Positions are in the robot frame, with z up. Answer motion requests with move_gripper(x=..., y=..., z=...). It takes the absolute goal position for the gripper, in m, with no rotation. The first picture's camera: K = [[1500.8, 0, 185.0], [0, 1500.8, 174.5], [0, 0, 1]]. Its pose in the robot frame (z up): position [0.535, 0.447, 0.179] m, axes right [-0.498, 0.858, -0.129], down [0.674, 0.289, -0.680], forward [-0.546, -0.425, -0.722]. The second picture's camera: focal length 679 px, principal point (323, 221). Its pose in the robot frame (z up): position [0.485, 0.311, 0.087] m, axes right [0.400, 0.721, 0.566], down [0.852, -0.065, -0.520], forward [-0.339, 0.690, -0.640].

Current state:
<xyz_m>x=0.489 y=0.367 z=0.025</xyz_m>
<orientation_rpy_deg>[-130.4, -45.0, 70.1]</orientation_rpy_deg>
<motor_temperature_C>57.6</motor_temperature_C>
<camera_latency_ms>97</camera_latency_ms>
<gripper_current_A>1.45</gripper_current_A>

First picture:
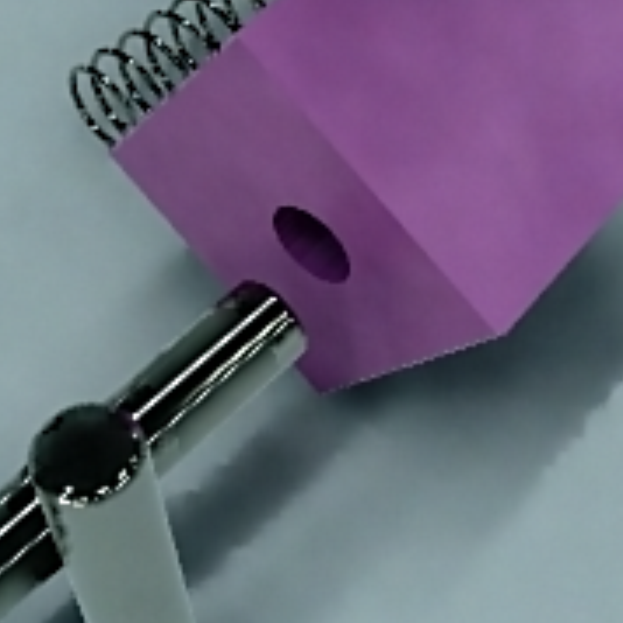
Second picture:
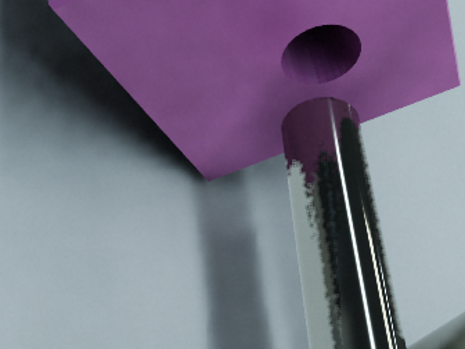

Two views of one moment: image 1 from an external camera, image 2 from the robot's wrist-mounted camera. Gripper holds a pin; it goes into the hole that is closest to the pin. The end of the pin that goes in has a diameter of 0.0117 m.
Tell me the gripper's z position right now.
0.025
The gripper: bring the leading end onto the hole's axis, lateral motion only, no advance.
move_gripper(x=0.489, y=0.366, z=0.030)
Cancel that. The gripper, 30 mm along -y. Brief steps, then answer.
Now at x=0.489 y=0.367 z=0.025
Move by x=0.000 y=-0.030 z=0.000
x: 0.489 + 0.000 = 0.489
y: 0.367 - 0.030 = 0.337
z: 0.025 + 0.000 = 0.025
=> move_gripper(x=0.489, y=0.337, z=0.025)
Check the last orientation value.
[-130.4, -45.0, 70.1]
